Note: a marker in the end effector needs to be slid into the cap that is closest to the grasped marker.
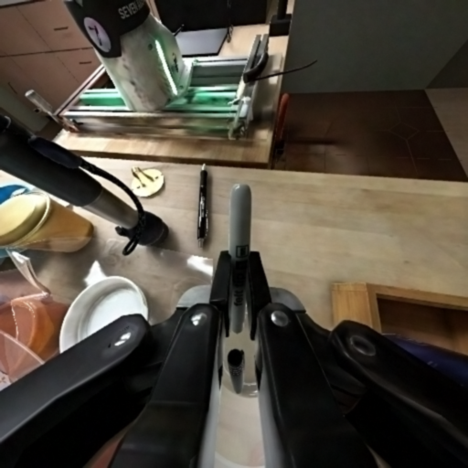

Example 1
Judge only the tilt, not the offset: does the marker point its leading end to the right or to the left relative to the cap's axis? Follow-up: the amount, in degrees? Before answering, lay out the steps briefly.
Leading end at [237, 333]
50 mm back along its center line: [238, 278]
If it were straight, that would be at [232, 279]
The difference has a component of 6.4 px to the right
At about 1.66 px/mm, that's 6.4 / 1.66 = 3.9 mm
Its rear end leans asin(3.9 / 50) = 4° that way, so its leading end points to the left
Answer: 4 degrees left
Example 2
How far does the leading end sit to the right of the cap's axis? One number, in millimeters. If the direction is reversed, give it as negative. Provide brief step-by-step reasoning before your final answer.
Leading end at [237, 333], cap at [235, 357]
Gap along the axis ≈ 26.6 mm
Pushed straight in, it lands at [238, 354]
Its miss has a component of 4.2 px to the right
Scale that way ≈ 1.25 px/mm
Offset = 4.2 / 1.25 = 3.4 mm
Answer: 3.4
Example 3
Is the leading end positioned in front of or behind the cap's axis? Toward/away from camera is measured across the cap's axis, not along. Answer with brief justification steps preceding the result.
Leading end at [237, 333], cap at [235, 357]
Gap along the axis ≈ 26.6 mm
Pushed straight in, it lands at [238, 354]
Its miss has a component of 2.2 px away from the viewer
Scale that way ≈ 1.46 px/mm
Offset = 2.2 / 1.46 = 1.5 mm
Answer: behind
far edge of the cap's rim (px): [234, 349]
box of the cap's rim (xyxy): [228, 349, 241, 365]
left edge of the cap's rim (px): [228, 358]
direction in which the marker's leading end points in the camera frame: [-0.01, 0.92, 0.38]
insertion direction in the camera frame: [0.07, 0.92, 0.39]
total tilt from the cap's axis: 4 degrees
